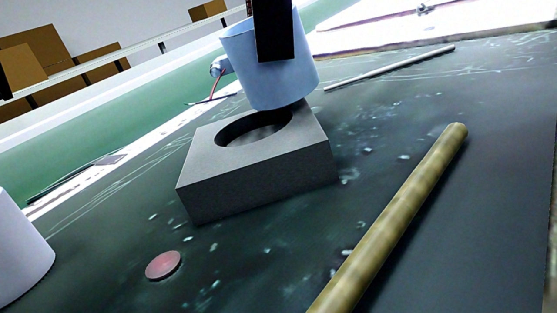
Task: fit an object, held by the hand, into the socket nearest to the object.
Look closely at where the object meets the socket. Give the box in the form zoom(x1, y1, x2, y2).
zoom(160, 0, 420, 260)
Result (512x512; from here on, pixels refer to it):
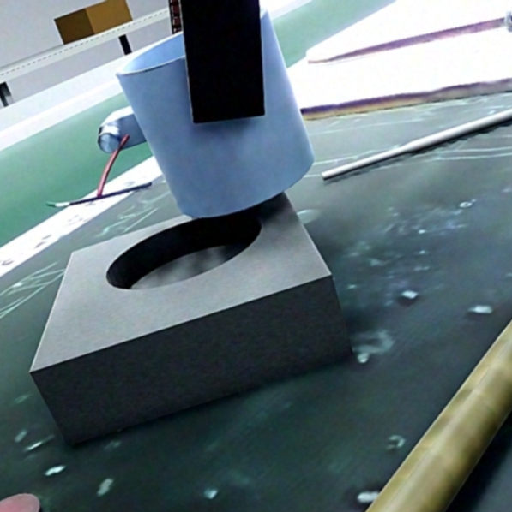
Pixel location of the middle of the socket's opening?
(183, 248)
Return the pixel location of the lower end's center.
(245, 180)
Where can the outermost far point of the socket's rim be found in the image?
(178, 224)
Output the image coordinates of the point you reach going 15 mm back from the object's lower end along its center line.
(231, 145)
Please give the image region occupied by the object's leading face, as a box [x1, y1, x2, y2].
[178, 146, 315, 218]
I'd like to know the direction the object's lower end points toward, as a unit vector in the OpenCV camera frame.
[0.36, 0.80, 0.49]
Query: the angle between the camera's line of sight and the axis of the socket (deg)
71
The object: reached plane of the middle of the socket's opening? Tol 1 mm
No
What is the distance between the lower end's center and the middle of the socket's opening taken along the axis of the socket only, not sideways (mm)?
11.7
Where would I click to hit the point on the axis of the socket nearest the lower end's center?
(172, 220)
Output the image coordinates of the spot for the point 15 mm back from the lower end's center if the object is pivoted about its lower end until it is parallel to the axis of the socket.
(233, 143)
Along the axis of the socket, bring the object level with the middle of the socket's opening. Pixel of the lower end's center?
(253, 208)
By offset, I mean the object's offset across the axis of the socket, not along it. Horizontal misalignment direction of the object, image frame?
right
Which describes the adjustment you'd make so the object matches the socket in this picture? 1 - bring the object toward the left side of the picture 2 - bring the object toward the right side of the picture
1
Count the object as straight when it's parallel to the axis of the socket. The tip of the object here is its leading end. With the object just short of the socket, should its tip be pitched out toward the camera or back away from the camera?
Out toward the camera
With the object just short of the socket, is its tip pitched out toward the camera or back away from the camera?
Back away from the camera
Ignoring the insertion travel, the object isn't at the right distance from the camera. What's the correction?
Bring it closer to the camera.
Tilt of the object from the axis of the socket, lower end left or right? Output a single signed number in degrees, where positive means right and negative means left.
4
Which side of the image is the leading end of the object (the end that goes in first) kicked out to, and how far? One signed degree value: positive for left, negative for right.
-4°
